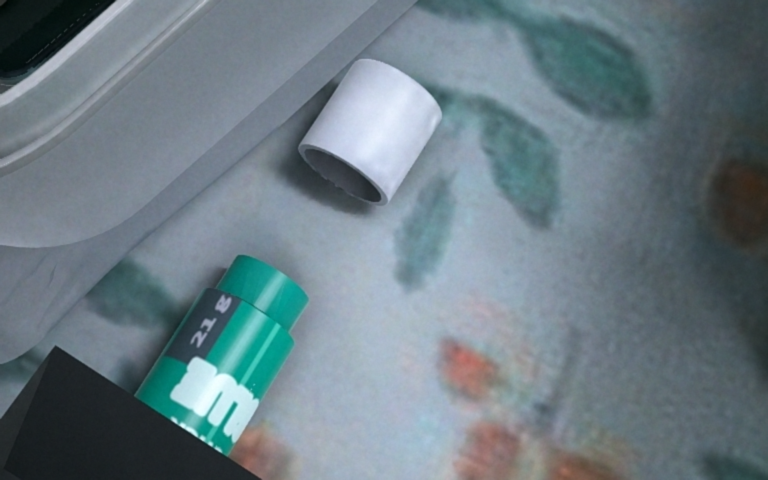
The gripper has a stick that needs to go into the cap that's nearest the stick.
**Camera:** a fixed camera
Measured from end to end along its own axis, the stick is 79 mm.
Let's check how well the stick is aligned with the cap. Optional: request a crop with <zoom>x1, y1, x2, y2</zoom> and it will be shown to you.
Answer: <zoom>100, 100, 480, 480</zoom>
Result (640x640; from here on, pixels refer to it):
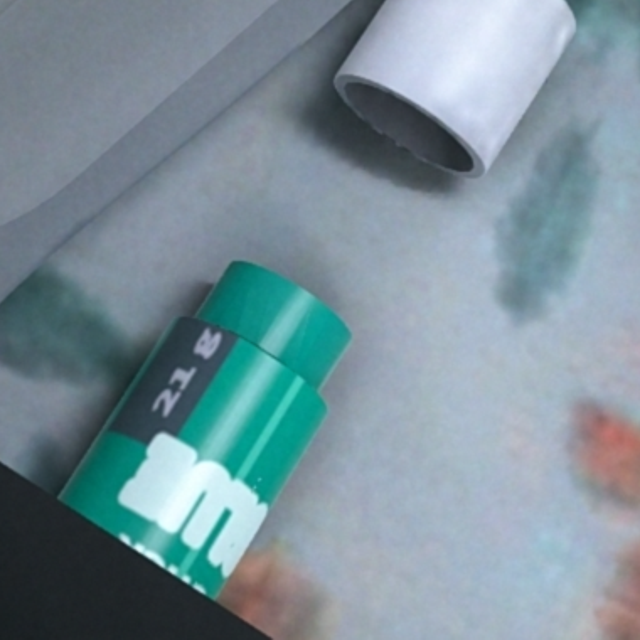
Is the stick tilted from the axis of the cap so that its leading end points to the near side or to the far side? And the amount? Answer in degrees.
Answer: far side, 6°
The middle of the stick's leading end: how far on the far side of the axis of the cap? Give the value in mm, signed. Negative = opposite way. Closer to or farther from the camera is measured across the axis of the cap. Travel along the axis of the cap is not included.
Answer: +3.1
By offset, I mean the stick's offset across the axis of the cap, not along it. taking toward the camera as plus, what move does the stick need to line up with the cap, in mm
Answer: +3.1 mm
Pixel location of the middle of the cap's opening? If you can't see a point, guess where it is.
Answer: (408, 127)
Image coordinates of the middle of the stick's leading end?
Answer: (290, 301)
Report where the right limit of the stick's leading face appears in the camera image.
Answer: (352, 340)
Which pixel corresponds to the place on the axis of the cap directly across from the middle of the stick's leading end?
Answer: (295, 300)
